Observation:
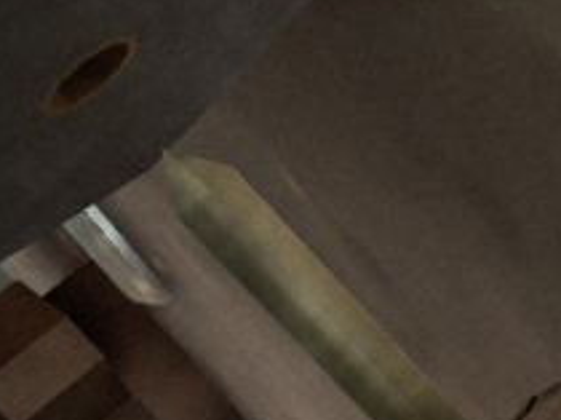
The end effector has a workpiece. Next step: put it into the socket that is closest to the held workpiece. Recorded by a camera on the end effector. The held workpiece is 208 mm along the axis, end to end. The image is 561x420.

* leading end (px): x=162, y=147
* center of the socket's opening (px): x=90, y=76
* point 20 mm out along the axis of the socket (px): x=383, y=390
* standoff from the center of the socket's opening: 3.2 mm
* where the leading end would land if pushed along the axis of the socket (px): x=117, y=98

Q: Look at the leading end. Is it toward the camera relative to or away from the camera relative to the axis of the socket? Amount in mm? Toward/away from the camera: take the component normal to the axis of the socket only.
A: away, 6.0 mm

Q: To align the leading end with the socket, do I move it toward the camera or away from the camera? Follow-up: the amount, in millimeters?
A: toward, 6.0 mm

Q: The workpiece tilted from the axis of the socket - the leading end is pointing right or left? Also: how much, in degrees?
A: 0°

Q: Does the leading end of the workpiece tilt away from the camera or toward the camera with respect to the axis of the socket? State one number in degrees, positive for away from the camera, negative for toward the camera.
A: -15

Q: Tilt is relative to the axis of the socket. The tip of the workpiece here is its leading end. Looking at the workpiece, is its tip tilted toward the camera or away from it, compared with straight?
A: toward
